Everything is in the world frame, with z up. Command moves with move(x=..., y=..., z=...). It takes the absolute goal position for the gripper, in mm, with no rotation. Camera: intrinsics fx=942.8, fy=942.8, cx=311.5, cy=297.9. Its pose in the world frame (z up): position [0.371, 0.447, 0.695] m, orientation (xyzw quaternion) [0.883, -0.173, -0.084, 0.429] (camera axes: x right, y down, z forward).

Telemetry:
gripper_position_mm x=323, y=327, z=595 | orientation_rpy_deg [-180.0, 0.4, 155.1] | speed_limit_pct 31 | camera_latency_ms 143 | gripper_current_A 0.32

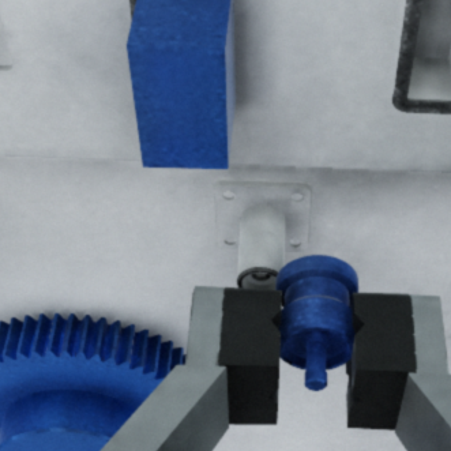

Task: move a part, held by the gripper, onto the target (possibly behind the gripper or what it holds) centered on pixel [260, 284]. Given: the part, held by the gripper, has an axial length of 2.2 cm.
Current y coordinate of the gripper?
327 mm

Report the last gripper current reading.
0.32 A

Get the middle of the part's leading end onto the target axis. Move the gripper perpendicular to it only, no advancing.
move(x=313, y=329, z=595)
